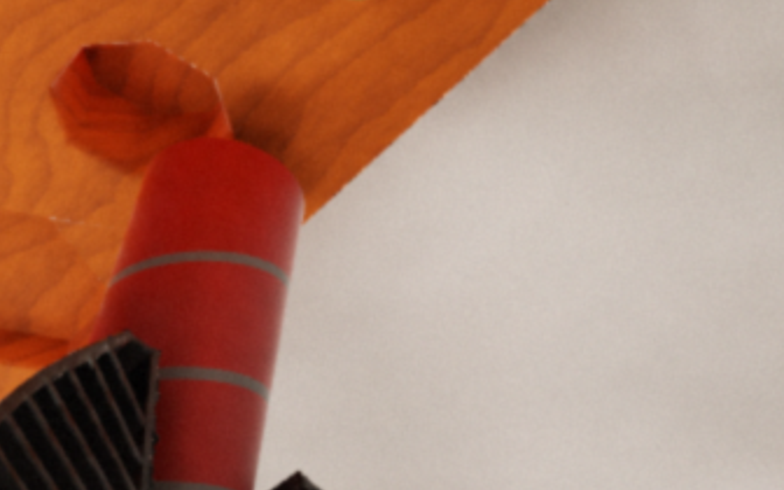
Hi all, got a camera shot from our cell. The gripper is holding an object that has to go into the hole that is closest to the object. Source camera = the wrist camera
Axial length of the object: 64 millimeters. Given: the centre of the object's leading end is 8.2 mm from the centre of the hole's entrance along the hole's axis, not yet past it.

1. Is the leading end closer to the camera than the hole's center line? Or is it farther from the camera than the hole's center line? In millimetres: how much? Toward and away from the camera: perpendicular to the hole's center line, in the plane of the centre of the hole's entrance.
2.1 mm farther
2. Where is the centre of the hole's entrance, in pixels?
x=138, y=113
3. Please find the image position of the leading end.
x=224, y=191
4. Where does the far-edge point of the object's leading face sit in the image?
x=206, y=241
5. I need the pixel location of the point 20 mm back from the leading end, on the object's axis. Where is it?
x=196, y=303
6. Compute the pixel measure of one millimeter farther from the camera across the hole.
4.7
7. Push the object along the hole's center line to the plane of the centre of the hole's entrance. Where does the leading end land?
x=234, y=152
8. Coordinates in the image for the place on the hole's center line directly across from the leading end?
x=124, y=151
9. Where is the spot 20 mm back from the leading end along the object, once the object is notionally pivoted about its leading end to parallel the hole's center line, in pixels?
x=195, y=302
